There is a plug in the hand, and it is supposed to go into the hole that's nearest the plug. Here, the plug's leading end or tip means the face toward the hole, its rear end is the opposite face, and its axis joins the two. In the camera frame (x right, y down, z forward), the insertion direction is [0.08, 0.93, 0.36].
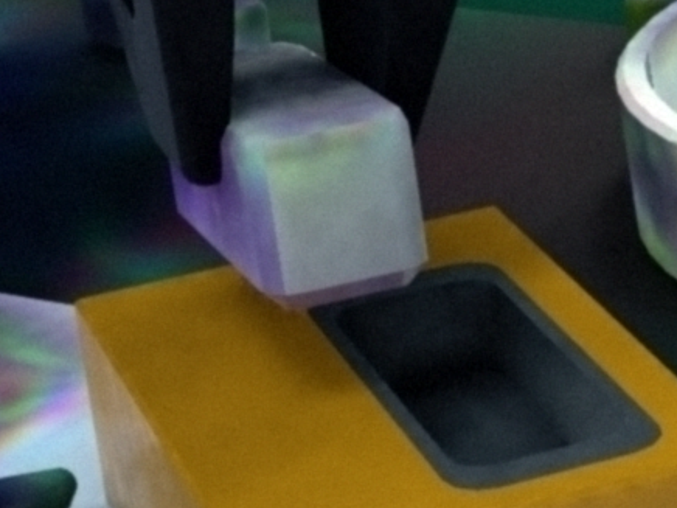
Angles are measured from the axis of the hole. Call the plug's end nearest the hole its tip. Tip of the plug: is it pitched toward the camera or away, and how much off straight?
Toward, 6°
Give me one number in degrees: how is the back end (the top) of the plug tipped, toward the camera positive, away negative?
-6°
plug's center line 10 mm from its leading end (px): (284, 147)
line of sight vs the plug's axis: 74 deg
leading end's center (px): (300, 253)
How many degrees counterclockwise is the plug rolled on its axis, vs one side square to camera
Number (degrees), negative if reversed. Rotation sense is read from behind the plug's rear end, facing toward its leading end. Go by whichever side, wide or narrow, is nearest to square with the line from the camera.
+13
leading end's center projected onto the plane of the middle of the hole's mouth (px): (311, 336)
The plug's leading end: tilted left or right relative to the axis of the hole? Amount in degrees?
1 deg right
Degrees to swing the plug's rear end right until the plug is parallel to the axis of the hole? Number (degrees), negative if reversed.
+1
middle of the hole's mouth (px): (474, 366)
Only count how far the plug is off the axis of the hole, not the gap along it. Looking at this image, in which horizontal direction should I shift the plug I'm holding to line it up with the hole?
To the right.
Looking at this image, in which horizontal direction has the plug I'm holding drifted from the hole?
To the left.
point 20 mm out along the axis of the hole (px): (450, 157)
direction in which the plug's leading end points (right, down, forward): [0.12, 0.96, 0.26]
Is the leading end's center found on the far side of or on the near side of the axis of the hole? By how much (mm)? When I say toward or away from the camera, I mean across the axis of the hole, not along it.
11.3 mm to the far side
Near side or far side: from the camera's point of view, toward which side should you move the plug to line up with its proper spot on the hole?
Near side
